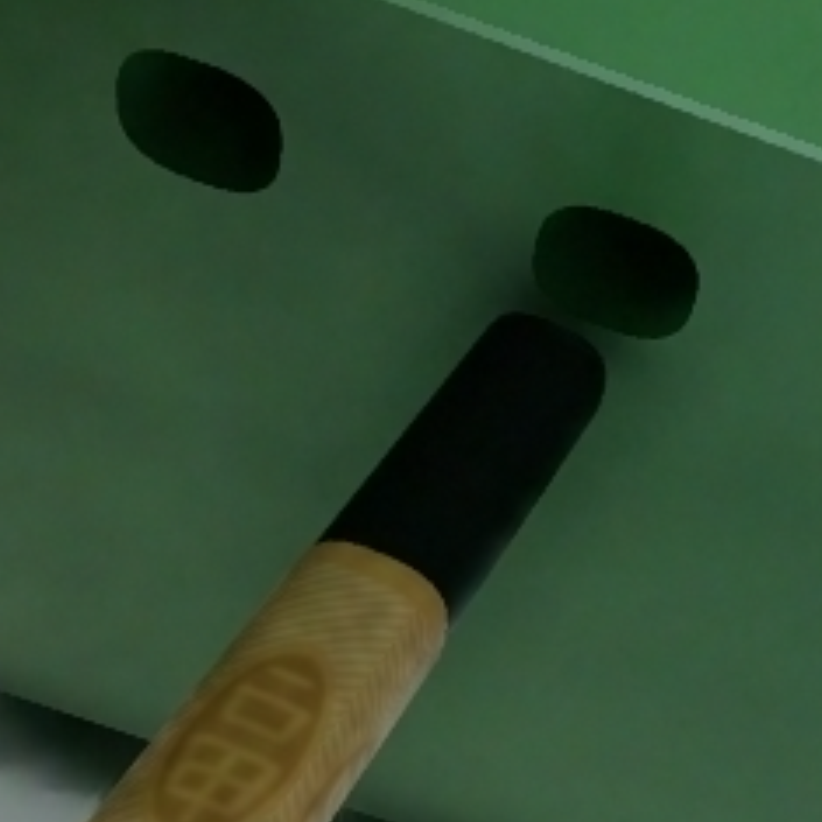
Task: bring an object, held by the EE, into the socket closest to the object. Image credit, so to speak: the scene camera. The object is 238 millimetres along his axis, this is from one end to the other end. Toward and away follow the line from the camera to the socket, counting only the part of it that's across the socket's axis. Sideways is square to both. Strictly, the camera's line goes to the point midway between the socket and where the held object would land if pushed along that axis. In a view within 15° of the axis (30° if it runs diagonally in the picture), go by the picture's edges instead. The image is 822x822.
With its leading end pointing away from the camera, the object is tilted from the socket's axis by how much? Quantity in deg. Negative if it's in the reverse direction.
+7

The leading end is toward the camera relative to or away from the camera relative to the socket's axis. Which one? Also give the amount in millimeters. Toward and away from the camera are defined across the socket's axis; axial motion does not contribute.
Away, 6 mm

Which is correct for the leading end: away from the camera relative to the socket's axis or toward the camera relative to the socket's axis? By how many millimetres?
Away, 6 mm

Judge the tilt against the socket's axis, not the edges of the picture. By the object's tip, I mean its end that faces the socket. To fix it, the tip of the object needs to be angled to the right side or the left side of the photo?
It needs to be angled to the left side.

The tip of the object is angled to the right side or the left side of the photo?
It is angled to the right side.

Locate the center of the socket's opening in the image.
[615, 274]

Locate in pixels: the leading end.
[548, 362]

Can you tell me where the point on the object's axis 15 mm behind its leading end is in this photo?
[398, 569]

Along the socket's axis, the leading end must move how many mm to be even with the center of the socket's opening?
2 mm

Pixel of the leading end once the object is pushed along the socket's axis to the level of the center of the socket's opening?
[561, 338]
